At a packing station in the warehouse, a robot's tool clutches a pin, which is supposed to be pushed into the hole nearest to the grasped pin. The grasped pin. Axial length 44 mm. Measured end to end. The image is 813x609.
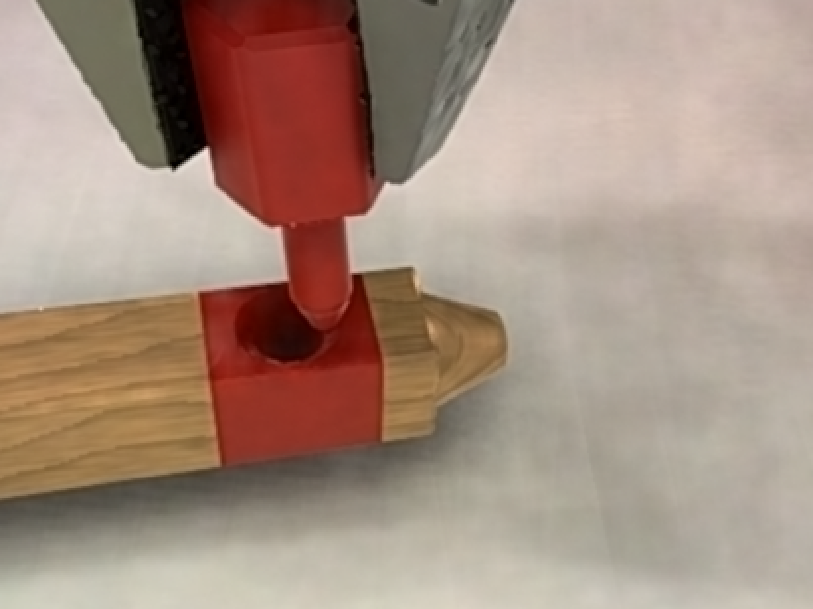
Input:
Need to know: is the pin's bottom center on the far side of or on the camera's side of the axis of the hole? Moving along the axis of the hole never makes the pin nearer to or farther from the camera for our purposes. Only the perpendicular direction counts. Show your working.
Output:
Bottom at (324, 321), hole at (288, 323)
Gap along the axis ≈ 3.3 mm
Pushed straight in, it lands at (325, 340)
Its miss has a component of 18.3 px towards the camera
Scale that way ≈ 6.21 px/mm
Offset = 18.3 / 6.21 = 2.9 mm
Answer: Camera's side
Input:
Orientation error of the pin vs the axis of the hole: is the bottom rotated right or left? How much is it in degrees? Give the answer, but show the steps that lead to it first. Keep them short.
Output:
Bottom at (324, 321)
30 mm back along its center line: (299, 111)
If it were straight, that would be at (318, 114)
The difference has a component of 18.5 px left
At about 10.29 px/mm, that's 18.5 / 10.29 = 1.8 mm
Its rear end leans asin(1.8 / 30) = 3° that way, so its bottom points right
Answer: 3° right
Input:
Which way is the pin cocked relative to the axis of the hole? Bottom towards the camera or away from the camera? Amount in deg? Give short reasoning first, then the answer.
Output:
If it were straight, the pin would be seen about 43° from end-on
It's seen about 44° from end-on
Its rear end leans 44 - 43 = 1° away from the camera, so its bottom points towards the camera
Answer: 1° towards
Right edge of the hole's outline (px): (337, 321)
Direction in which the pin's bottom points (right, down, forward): [-0.03, 0.69, 0.72]
